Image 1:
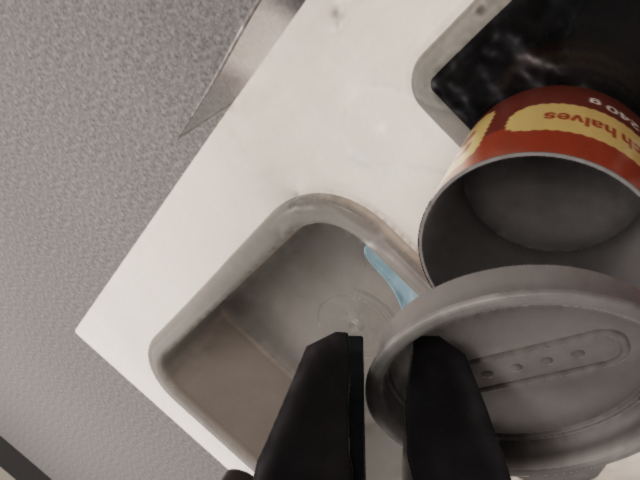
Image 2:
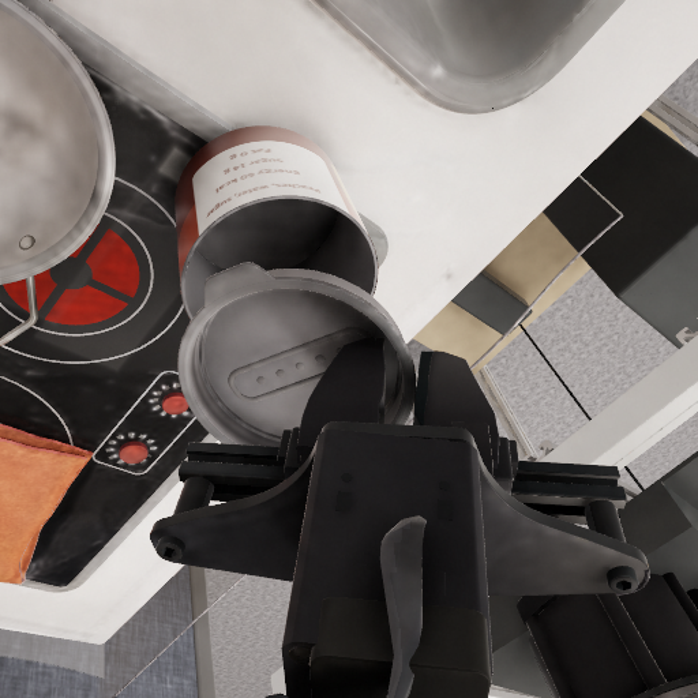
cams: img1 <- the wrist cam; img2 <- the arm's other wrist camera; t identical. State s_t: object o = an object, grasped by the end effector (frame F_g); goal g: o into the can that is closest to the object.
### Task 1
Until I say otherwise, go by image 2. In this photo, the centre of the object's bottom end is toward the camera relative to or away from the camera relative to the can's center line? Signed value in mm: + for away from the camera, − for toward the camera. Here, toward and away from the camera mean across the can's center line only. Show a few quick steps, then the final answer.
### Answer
Image 2: leading end at (301,363), can at (282,285)
Image 1: leading end at (515,362), can at (532,260)
Let g be the gap along the axis, d the offset away from image 2's camera, and s the offset to the right in image 2
s ≈ -0.8 mm
In image 2 it looks 22.8 mm out along the axis: 0.59 g + 0.81 d = 22.8
In image 1 it looks 23.0 mm out along the axis: 0.57 g - 0.81 d + 0.13 s = 23.0
Solving: g = 39.6 mm, d = -0.7 mm
Final answer: -0.7

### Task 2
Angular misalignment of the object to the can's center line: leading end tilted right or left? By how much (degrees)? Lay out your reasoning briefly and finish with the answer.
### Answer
Leading end at (301,363)
10 mm back along its center line: (295,384)
If it were straight, that would be at (307,386)
The difference has a component of 10.5 px left
At about 3.64 px/mm, that's 10.5 / 3.64 = 2.9 mm
Its tail end leans asin(2.9 / 10) = 17° that way, so its leading end points right
Final answer: Right, 17°

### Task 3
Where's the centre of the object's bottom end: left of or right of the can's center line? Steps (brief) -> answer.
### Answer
Leading end at (301,363), can at (282,285)
Gap along the axis ≈ 39.6 mm
Pushed straight in, it lands at (279,284)
Its miss has a component of 2.5 px left
Scale that way ≈ 3.05 px/mm
Offset = 2.5 / 3.05 = 0.8 mm
Final answer: Left

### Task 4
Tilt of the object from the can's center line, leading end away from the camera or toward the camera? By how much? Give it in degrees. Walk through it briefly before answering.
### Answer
Leading end at (301,363)
10 mm back along its center line: (295,384)
If it were straight, that would be at (307,386)
The difference has a component of 4.2 px toward the camera
At about 2.61 px/mm, that's 4.2 / 2.61 = 1.6 mm
Its tail end leans asin(1.6 / 10) = 9° that way, so its leading end points away from the camera
Final answer: Away, 9°

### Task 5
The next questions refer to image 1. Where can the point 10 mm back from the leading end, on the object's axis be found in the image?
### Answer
(523,401)

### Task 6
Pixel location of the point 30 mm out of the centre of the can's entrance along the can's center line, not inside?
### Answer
(517,331)

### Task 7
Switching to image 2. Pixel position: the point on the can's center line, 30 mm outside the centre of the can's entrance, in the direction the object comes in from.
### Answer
(298,342)

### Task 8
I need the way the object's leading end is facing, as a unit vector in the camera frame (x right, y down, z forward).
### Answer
[0.09, -0.56, 0.82]

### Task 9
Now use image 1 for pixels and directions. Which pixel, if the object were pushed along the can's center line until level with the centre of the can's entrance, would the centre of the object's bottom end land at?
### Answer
(535,262)
